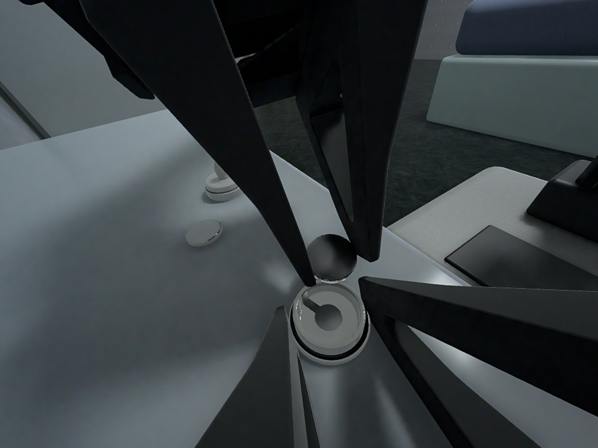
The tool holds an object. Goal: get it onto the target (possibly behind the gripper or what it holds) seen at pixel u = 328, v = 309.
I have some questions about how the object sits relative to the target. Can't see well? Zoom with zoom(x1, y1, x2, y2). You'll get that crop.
zoom(220, 160, 480, 420)
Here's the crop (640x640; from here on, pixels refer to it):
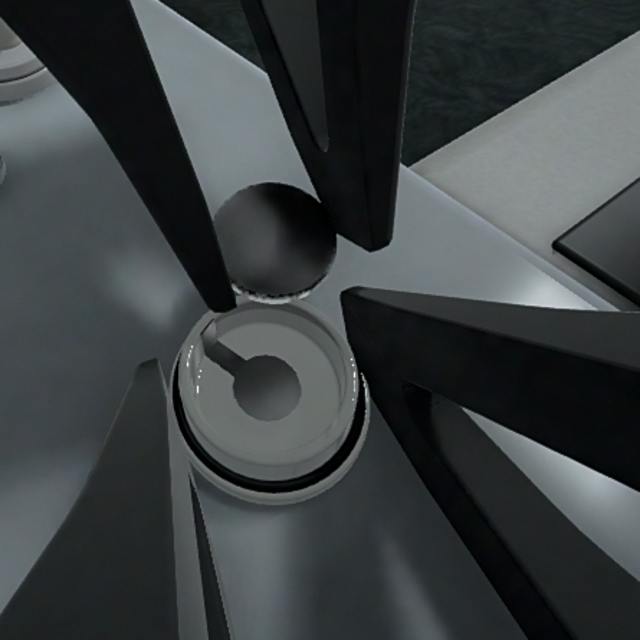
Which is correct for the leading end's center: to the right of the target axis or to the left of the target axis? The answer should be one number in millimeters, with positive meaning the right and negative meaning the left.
1.4
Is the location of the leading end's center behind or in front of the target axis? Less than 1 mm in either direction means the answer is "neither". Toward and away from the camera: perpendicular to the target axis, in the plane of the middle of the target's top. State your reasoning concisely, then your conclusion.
Leading end at [271, 244], target at [266, 367]
Gap along the axis ≈ 3.9 mm
Pushed straight on, it lands at [272, 258]
Its miss has a component of 108.3 px away from the viewer
Scale that way ≈ 5.78 px/mm
Offset = 108.3 / 5.78 = 18.7 mm
So: behind
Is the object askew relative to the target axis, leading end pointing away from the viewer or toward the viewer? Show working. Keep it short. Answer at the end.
If it were straight, the object would be seen about 38° from end-on
It's seen about 23° from end-on
Its top leans 38 - 23 = 15° toward the viewer, so its leading end points away from the viewer
So: away
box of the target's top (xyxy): [177, 290, 359, 465]
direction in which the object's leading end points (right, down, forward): [0.10, 0.53, 0.84]
